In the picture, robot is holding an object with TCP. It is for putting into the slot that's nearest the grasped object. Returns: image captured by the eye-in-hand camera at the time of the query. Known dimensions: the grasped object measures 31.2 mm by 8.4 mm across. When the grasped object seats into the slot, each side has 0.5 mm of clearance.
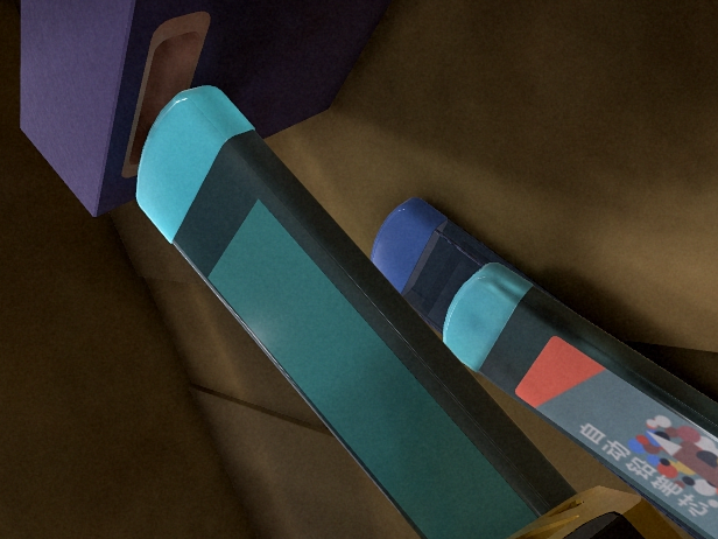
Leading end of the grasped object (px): (159, 132)
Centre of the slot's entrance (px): (161, 104)
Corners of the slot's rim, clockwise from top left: (156, 41), (203, 28), (165, 152), (127, 168)
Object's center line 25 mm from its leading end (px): (247, 233)
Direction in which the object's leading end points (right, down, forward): [-0.66, -0.75, 0.12]
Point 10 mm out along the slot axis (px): (196, 144)
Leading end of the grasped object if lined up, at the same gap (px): (171, 115)
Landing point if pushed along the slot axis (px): (150, 121)
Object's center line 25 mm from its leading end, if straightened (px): (246, 233)
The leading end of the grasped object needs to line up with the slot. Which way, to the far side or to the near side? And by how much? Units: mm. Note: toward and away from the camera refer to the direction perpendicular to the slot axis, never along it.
2.3 mm to the near side
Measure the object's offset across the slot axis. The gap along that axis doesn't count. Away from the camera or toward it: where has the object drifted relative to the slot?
Away from it
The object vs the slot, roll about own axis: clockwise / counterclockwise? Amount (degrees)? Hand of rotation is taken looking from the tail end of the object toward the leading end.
7° clockwise
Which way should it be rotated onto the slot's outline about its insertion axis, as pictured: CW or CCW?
CCW
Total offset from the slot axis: 4.3 mm
